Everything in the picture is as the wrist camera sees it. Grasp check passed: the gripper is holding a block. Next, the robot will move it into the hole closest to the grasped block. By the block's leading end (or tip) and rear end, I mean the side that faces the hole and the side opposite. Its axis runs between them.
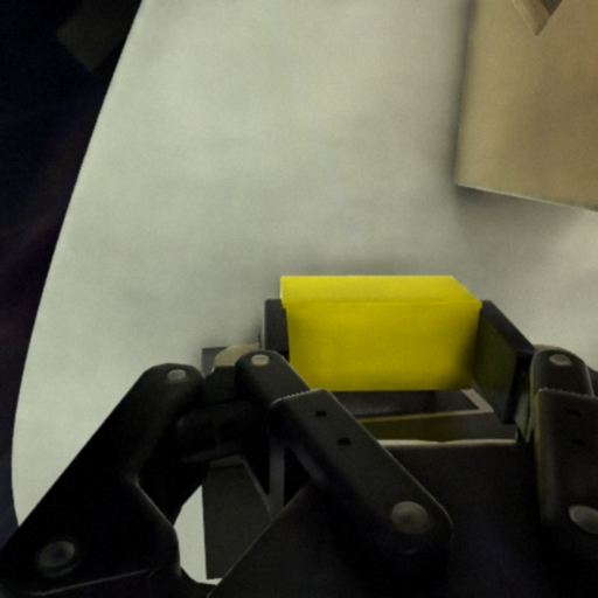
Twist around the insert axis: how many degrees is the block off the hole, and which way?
7°, clockwise

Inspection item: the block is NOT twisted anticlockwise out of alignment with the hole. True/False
True

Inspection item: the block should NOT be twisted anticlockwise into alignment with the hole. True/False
False

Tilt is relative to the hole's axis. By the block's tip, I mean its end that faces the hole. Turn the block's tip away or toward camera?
toward

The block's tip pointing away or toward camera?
away

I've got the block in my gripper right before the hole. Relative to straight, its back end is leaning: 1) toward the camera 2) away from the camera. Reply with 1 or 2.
1
